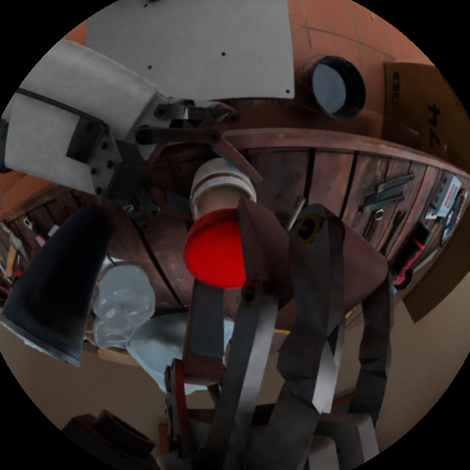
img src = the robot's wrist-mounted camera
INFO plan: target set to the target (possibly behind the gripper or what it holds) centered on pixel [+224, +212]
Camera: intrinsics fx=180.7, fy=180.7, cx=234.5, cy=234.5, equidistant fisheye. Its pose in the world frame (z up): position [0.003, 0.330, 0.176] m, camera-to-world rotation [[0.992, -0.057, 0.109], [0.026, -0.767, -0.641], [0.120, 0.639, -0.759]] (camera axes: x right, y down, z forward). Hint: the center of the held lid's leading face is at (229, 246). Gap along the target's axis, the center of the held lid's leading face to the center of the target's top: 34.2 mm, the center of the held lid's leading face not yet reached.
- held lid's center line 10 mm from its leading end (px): (230, 257)
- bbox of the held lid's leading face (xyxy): [186, 208, 271, 276]
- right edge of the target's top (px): (256, 208)
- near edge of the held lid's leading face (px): (224, 208)
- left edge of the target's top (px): (192, 217)
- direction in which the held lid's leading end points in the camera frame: [-0.07, -0.56, 0.83]
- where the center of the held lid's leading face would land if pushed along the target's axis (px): (225, 217)
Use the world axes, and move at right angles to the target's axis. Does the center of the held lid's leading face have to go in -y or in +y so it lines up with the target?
+y
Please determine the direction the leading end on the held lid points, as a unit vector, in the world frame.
[0.05, -0.10, -0.99]
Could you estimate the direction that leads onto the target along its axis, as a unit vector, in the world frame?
[0.00, 0.00, -1.00]
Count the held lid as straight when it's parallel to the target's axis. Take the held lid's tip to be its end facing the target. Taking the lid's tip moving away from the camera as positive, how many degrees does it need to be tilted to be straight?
-6°
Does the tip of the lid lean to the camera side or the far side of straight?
It leans to the far side, by 6°.
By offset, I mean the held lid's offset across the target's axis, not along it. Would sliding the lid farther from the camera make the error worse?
Yes
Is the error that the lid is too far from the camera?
Yes
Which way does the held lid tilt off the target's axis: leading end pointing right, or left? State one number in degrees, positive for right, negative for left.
+2
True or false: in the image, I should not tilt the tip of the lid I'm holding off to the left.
False
